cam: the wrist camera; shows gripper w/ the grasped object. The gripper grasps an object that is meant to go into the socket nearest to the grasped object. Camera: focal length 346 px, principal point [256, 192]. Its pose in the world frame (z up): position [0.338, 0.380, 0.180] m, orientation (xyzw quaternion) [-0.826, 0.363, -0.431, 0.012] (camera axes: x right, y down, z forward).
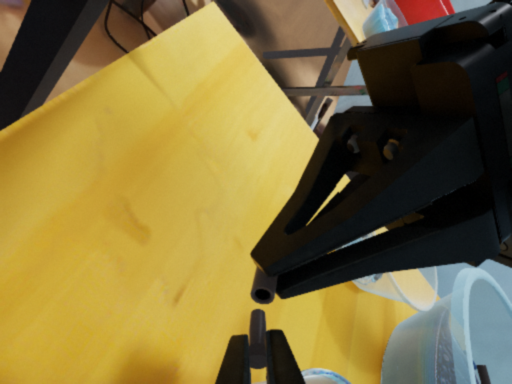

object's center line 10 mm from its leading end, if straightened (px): [252, 341]
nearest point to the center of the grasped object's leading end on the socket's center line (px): [256, 323]
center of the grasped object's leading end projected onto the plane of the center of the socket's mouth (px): [263, 286]

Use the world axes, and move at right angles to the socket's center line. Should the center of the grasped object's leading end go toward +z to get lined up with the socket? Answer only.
no

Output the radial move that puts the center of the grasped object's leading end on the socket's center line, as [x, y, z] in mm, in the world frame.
[-0.8, -3.3, -3.1]
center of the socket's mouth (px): [262, 295]

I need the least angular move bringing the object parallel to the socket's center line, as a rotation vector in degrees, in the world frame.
[-2, -6, -7]

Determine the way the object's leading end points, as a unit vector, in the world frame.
[0.93, 0.12, -0.36]
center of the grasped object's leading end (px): [257, 313]

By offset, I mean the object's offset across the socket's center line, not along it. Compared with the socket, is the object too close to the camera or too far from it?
Too close

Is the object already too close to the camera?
Yes
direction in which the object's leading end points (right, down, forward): [0.01, -0.52, 0.86]
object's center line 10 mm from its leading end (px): [257, 342]
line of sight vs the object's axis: 50.5°
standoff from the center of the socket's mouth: 0.0120 m

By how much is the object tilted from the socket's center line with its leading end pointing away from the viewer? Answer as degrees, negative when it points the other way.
-0.3
